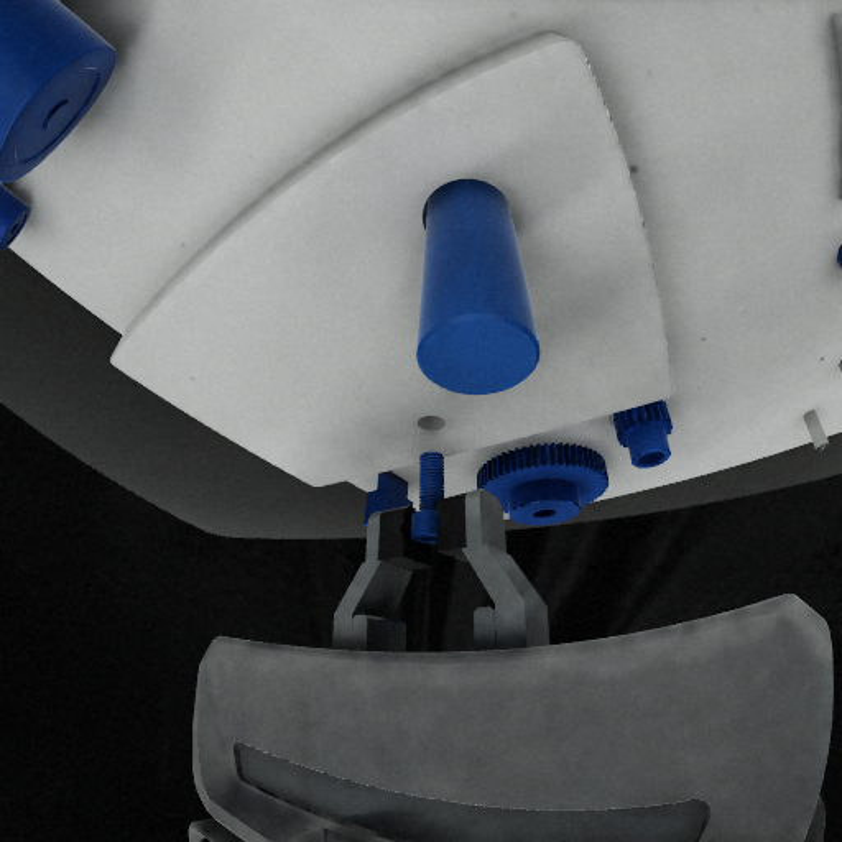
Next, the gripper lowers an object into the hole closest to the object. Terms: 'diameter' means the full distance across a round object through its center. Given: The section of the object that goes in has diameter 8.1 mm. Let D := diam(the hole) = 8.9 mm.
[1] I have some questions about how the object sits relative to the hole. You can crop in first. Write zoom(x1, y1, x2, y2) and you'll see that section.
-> zoom(350, 390, 520, 560)
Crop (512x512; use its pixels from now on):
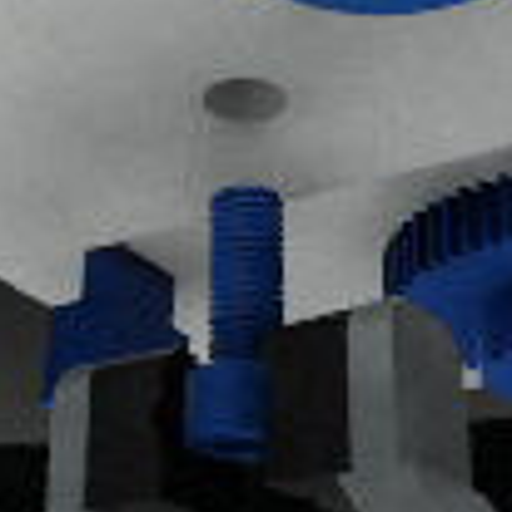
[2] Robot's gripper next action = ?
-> Tilt the object's tail end 2° to the left and 3° toward the viewer, pivoting on its leading end. Shift the object 0.0005 m to the left and 0.0106 m toward the viewer. Then push it straight in.
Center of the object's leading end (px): [246, 200]
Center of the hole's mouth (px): [245, 102]
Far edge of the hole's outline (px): [244, 123]
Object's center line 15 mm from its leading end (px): [247, 327]
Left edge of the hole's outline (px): [202, 100]
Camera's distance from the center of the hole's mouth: 13.4 cm
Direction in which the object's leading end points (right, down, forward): [0.00, -0.87, 0.49]
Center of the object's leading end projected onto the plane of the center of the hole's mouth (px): [248, 151]
